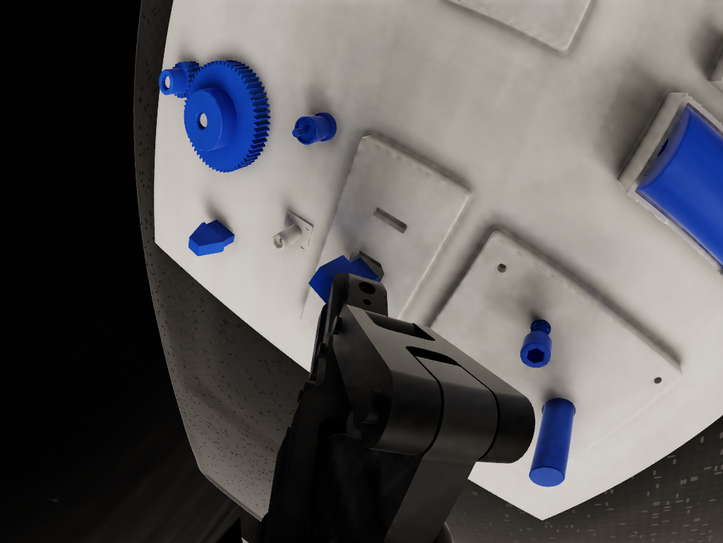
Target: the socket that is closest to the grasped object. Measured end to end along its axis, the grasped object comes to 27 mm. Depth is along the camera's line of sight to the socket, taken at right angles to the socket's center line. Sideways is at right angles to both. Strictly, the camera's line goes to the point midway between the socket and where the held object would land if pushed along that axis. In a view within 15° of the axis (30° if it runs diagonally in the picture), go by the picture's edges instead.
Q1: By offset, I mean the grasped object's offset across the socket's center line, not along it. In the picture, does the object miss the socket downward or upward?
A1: It misses downward in the picture.
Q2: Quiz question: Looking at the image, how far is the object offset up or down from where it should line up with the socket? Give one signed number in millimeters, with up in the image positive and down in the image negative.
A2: -1.8 mm
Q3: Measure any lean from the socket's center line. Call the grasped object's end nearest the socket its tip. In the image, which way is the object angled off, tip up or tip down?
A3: Tip down
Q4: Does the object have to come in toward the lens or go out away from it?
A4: in
